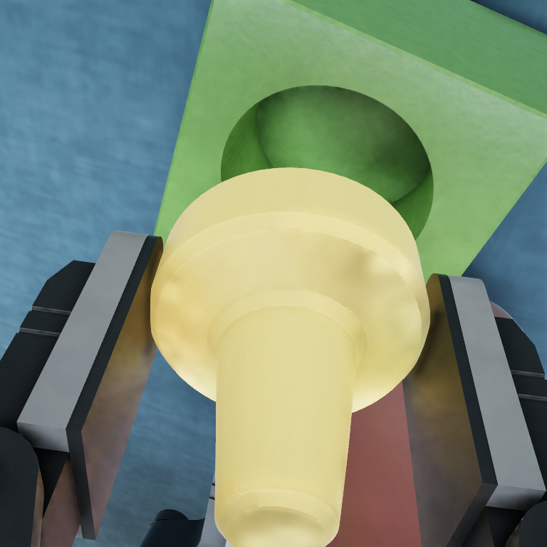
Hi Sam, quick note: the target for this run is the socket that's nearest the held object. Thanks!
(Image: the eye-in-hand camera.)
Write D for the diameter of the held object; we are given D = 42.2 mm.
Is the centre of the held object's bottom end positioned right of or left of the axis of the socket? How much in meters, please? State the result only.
Right, 0.0003 m
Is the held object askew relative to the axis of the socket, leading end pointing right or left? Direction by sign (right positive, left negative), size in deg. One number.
-11
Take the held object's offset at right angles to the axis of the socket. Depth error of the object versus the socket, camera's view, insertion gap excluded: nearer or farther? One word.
nearer
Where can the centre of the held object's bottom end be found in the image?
(291, 276)
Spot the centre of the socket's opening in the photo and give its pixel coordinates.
(323, 189)
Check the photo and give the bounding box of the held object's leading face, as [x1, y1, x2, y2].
[164, 166, 419, 362]
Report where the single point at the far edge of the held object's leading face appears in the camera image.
(259, 358)
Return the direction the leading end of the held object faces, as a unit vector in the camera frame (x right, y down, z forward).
[0.07, -0.65, 0.76]
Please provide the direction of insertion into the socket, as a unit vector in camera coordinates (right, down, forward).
[0.26, -0.61, 0.74]
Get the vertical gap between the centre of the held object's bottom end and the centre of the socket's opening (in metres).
0.0305 m
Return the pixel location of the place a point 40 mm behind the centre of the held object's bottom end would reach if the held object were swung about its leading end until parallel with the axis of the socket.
(207, 487)
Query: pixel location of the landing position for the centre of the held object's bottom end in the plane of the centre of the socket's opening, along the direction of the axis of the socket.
(328, 182)
